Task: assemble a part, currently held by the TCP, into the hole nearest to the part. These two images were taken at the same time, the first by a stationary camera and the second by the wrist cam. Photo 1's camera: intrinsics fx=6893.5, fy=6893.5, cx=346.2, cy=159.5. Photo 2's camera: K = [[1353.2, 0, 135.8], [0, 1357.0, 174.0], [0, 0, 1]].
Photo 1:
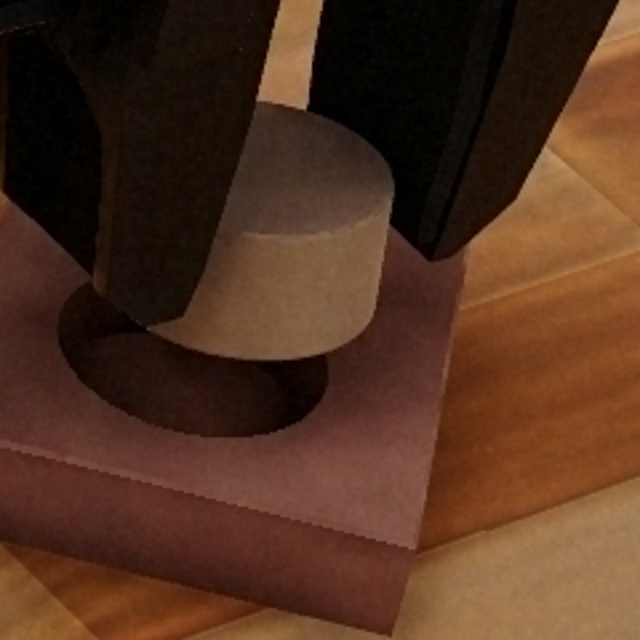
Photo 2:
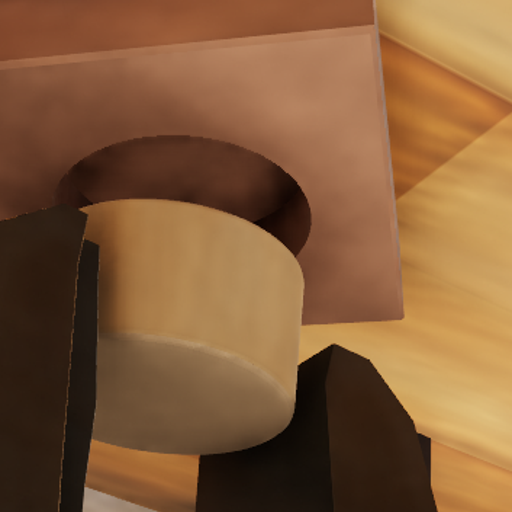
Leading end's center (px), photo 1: [239, 291]
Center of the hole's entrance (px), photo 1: [193, 350]
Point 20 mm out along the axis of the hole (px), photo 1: [234, 190]
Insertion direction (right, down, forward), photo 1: [-0.22, 0.80, 0.56]
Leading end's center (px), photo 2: [169, 268]
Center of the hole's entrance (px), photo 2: [180, 220]
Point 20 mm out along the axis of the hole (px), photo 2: [170, 385]
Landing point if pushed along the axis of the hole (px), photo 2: [174, 203]
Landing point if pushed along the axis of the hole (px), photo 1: [222, 356]

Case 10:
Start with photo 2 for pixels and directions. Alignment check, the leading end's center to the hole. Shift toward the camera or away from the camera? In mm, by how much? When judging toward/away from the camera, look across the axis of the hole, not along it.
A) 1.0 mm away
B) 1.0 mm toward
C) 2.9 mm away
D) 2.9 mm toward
C

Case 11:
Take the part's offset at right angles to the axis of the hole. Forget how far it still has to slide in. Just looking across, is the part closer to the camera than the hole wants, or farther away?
closer

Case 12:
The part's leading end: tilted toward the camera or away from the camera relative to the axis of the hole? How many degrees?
Toward, 6 degrees

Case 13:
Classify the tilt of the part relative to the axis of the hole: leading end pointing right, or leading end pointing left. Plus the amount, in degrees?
Right, 4 degrees

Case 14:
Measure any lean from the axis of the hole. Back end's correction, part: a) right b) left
a

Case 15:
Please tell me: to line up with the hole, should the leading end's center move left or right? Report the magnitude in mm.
Right, 0.8 mm

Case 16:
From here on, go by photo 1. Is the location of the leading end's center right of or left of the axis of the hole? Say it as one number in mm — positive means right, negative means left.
3.0
